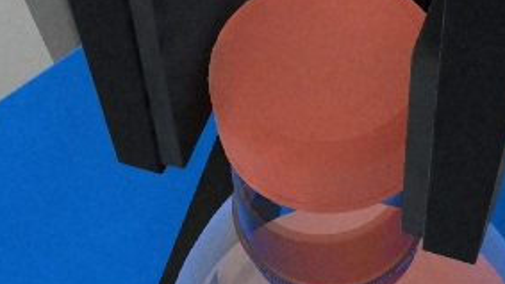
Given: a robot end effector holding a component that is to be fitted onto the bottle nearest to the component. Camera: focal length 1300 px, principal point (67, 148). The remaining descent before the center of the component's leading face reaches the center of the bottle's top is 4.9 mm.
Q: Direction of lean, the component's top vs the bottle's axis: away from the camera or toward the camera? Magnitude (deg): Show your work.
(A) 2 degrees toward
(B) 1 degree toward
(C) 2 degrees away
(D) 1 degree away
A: If it were straight, the component would be seen about 29° from end-on
It's seen about 31° from end-on
Its top leans 31 - 29 = 2° away from the camera, so its leading end points toward the camera
So: C
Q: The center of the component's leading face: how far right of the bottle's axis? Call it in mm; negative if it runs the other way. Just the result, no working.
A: 1.5
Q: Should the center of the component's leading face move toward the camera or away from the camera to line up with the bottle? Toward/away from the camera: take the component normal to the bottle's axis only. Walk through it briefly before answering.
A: Leading end at (328, 120), bottle at (322, 160)
Gap along the axis ≈ 4.9 mm
Pushed straight on, it lands at (330, 137)
Its miss has a component of 21.9 px away from the camera
Scale that way ≈ 6.36 px/mm
Offset = 21.9 / 6.36 = 3.4 mm
So: Toward
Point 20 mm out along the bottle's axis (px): (311, 86)
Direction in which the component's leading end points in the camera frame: [0.20, 0.50, 0.84]
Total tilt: 3 degrees
